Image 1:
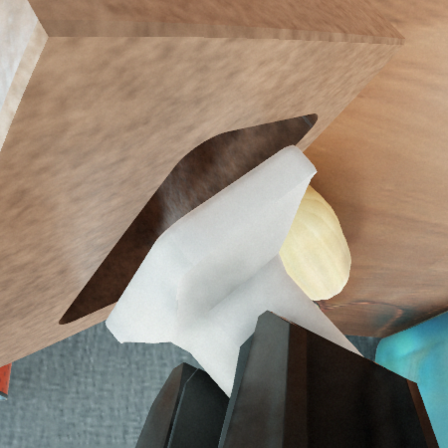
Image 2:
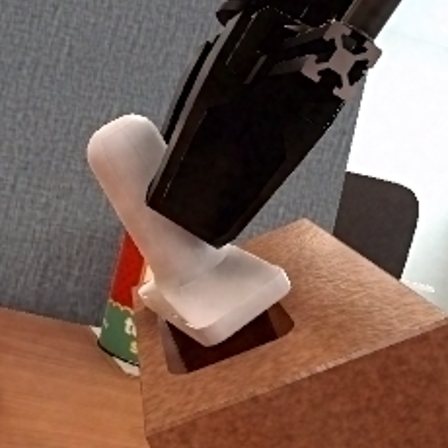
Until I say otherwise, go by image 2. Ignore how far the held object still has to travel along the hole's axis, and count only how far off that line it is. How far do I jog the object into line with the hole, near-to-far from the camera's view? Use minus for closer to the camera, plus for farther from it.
-0.6 mm

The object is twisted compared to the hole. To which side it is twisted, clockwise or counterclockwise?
Counterclockwise

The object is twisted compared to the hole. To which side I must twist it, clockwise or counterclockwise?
Clockwise

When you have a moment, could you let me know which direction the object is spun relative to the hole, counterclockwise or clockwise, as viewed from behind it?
Counterclockwise

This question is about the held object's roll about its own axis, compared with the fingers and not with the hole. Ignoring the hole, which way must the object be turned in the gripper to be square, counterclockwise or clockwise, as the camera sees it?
It must be turned clockwise in the gripper.

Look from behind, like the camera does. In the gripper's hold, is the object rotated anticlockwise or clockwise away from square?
It's rotated anticlockwise by 16 degrees.

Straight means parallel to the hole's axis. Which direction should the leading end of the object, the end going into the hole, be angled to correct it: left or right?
left

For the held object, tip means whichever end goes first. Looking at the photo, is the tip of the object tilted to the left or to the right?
To the right.
